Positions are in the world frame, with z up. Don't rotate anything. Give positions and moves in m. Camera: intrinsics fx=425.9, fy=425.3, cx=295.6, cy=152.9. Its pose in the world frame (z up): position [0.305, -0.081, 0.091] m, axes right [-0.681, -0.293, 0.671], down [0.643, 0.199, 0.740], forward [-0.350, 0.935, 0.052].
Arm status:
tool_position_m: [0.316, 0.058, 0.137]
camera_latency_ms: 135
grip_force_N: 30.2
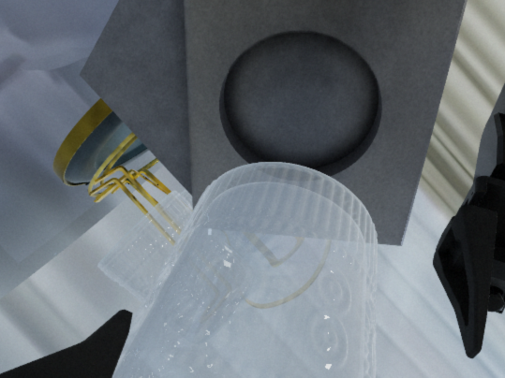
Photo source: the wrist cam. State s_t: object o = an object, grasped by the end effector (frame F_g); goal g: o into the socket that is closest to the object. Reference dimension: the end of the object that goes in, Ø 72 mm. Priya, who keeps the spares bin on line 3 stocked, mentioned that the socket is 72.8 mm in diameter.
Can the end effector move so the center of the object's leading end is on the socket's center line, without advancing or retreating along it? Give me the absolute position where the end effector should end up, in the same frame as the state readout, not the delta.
[0.301, 0.037, 0.118]
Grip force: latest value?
30.2 N
